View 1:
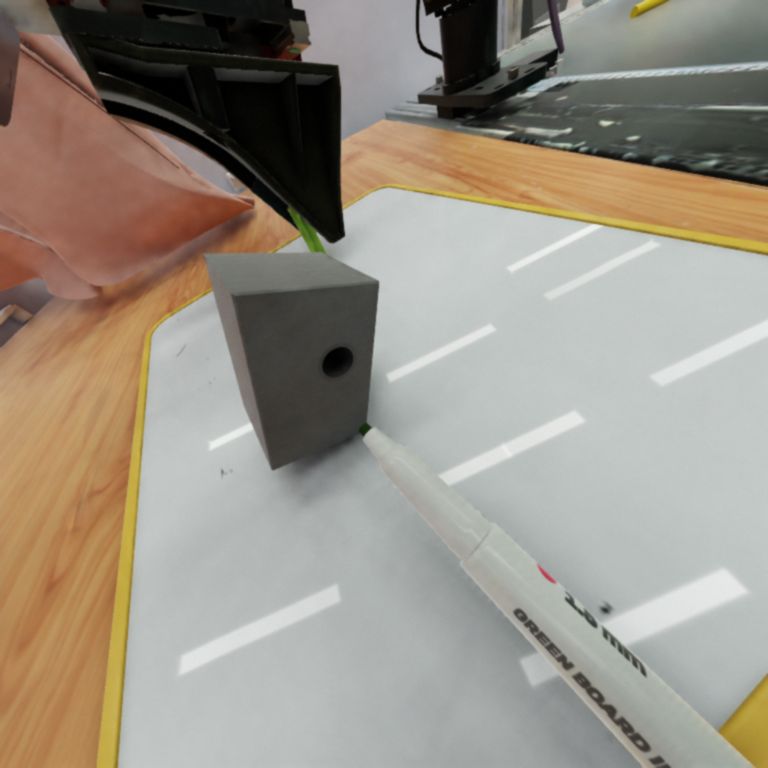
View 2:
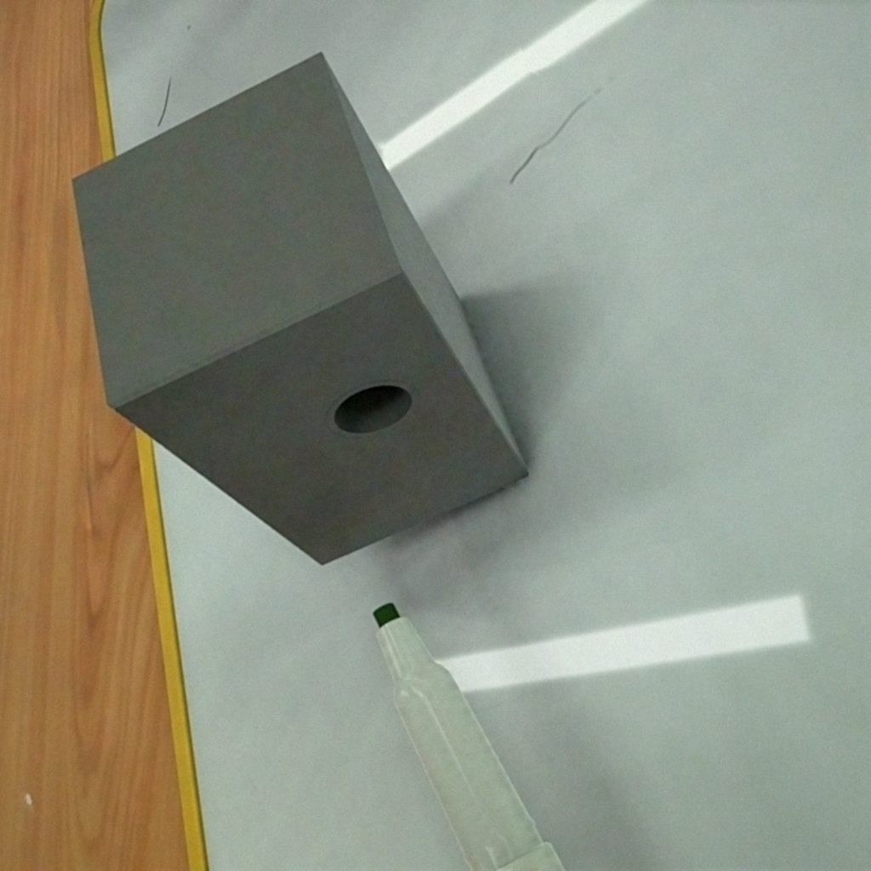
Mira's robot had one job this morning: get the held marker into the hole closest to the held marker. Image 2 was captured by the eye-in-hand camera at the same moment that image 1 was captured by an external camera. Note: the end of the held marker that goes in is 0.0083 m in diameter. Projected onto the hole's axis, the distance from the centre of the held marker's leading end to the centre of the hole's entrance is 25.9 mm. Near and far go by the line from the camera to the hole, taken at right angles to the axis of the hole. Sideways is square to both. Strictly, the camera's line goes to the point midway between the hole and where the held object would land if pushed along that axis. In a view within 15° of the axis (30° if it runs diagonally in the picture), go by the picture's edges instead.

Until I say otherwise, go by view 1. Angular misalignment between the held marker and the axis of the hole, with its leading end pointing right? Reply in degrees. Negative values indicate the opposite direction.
-3
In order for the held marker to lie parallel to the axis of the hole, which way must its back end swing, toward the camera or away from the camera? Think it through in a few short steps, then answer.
If it were straight, the held marker would be seen about 55° from end-on
It's seen about 66° from end-on
Its back end leans 66 - 55 = 11° away from the camera, so its leading end points toward the camera
Final answer: toward
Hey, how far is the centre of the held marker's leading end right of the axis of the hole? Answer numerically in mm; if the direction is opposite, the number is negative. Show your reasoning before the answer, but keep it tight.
Leading end at (363, 427), hole at (338, 362)
Gap along the axis ≈ 25.9 mm
Pushed straight in, it lands at (317, 374)
Its miss has a component of 22.8 px left
Scale that way ≈ 3.28 px/mm
Offset = 22.8 / 3.28 = 7.0 mm
Final answer: -7.0
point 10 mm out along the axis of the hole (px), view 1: (354, 379)
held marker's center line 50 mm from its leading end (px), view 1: (571, 639)
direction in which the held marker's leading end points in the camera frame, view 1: [-0.68, -0.57, 0.46]
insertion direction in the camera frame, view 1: [-0.58, -0.52, 0.62]
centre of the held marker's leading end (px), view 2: (383, 608)
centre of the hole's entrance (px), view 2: (373, 410)
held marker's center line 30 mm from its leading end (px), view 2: (499, 840)
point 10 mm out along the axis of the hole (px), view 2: (393, 472)
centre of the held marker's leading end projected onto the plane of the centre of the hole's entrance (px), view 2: (333, 437)
